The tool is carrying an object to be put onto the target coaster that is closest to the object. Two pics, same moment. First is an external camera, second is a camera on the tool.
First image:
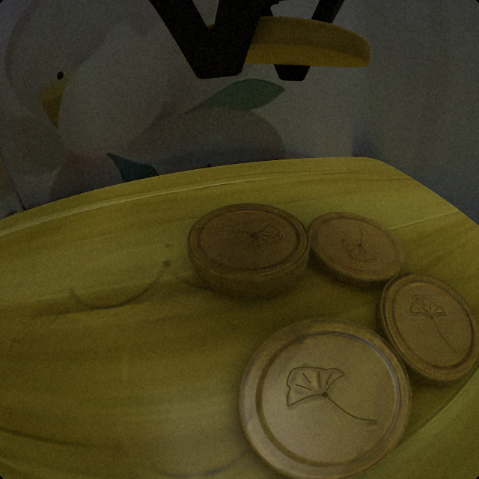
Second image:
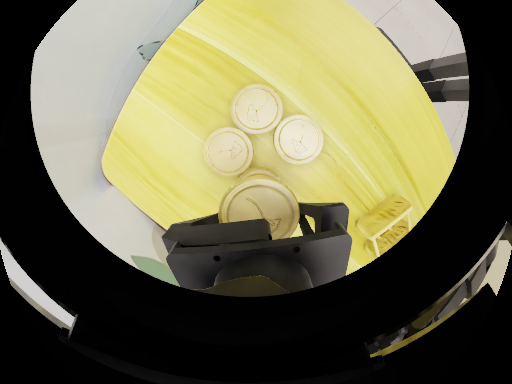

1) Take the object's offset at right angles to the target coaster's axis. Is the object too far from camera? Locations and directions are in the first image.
No
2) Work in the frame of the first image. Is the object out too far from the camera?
No
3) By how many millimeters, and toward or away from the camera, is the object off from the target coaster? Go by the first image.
7.2 mm toward the camera.
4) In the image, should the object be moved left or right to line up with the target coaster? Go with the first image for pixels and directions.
Left
